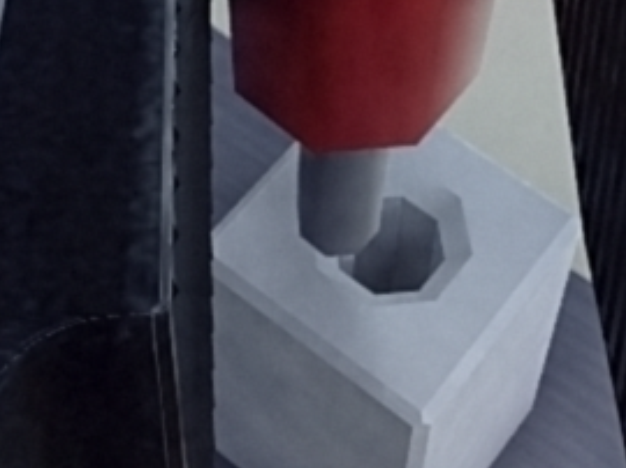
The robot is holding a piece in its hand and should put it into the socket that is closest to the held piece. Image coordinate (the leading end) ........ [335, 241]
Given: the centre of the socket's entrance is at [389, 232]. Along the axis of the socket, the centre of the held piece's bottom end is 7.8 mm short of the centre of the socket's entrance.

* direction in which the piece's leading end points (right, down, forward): [0.01, 0.58, 0.81]

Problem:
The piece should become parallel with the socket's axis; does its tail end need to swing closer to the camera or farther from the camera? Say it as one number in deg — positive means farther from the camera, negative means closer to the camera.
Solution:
8

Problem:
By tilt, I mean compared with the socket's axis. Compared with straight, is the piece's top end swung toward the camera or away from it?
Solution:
The top end is swung toward the camera.
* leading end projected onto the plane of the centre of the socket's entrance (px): [332, 290]

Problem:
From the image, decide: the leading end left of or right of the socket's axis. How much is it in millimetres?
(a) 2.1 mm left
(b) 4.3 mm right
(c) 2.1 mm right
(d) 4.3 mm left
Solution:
d

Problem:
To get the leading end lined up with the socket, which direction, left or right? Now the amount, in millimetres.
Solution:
right, 4.3 mm
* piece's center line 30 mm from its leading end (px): [349, 66]
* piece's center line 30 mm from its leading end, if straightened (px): [352, 10]
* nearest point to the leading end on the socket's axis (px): [395, 182]
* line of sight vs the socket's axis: 30°

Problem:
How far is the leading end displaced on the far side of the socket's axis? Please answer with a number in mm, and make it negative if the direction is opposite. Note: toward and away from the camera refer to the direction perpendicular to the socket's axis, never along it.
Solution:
-5.9
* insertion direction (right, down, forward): [0.00, 0.69, 0.72]
